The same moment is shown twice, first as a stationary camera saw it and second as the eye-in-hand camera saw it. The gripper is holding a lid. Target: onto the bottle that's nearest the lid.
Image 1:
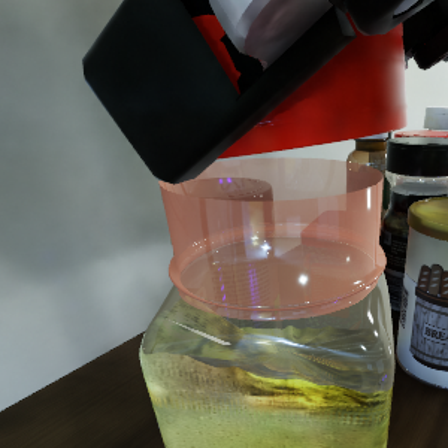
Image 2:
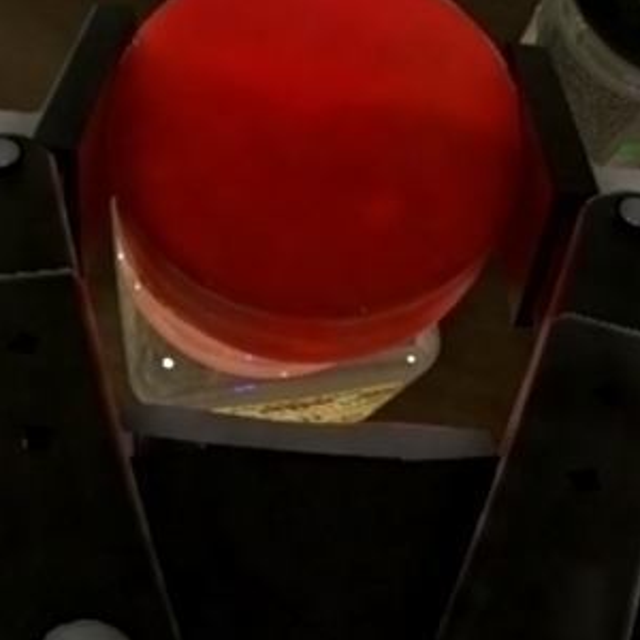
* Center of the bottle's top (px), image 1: (279, 252)
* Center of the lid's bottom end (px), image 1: (283, 143)
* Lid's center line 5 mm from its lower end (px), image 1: (279, 119)
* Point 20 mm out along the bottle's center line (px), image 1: (274, 167)
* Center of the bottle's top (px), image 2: (269, 224)
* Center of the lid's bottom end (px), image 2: (308, 182)
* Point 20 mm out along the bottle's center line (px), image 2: (271, 186)
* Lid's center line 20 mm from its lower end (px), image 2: (319, 111)
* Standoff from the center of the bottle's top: 24.4 mm
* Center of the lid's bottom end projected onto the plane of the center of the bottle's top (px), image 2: (301, 228)
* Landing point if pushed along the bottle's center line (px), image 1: (289, 244)
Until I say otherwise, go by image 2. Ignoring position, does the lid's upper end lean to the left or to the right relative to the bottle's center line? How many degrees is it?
Right, 0.9°
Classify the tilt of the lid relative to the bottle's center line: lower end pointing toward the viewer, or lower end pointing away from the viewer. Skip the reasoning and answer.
Toward
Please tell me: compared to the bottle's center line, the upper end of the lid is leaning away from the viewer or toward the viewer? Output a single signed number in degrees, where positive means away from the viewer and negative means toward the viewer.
7.9
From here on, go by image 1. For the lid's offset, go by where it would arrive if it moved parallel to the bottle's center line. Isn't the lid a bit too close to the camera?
No
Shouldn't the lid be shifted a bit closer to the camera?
Yes
